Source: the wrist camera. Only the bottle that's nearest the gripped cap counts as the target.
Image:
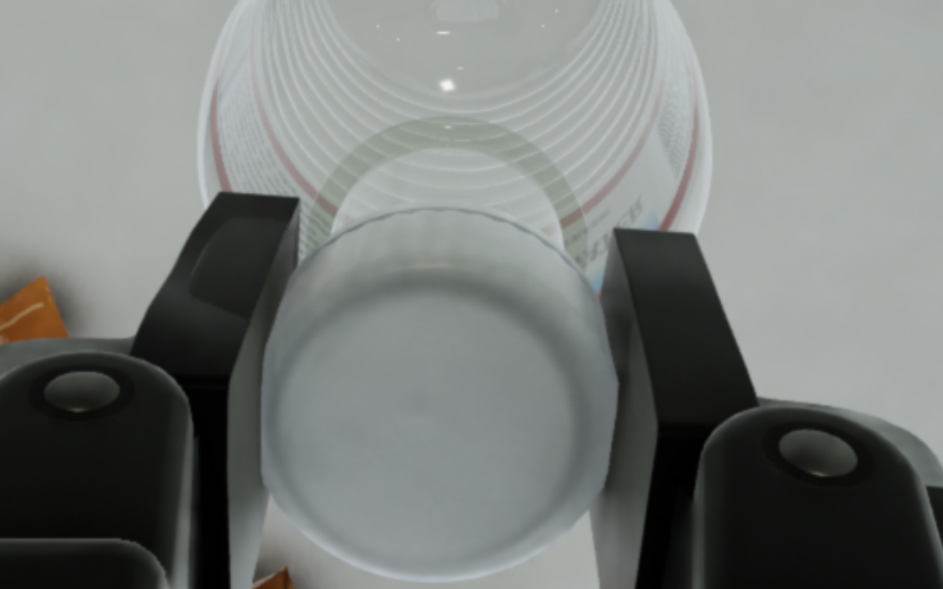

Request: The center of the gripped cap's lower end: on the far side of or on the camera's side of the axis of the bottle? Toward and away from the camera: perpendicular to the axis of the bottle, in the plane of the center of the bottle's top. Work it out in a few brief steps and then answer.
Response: Leading end at [437, 361], bottle at [445, 259]
Gap along the axis ≈ 30.0 mm
Pushed straight on, it lands at [445, 231]
Its miss has a component of 28.0 px towards the camera
Scale that way ≈ 9.04 px/mm
Offset = 28.0 / 9.04 = 3.1 mm
Answer: camera's side
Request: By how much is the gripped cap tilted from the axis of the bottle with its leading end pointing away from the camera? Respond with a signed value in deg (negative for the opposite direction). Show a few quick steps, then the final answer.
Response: If it were straight, the gripped cap would be seen about 26° from end-on
It's seen about 20° from end-on
Its tail end leans 26 - 20 = 6° towards the camera, so its leading end points away from the camera
Answer: 6
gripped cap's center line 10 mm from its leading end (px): [435, 406]
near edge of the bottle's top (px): [453, 119]
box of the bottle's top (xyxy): [304, 120, 589, 386]
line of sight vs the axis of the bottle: 22°
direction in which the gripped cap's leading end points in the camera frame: [0.05, -0.36, 0.93]
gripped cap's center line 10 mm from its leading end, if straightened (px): [433, 418]
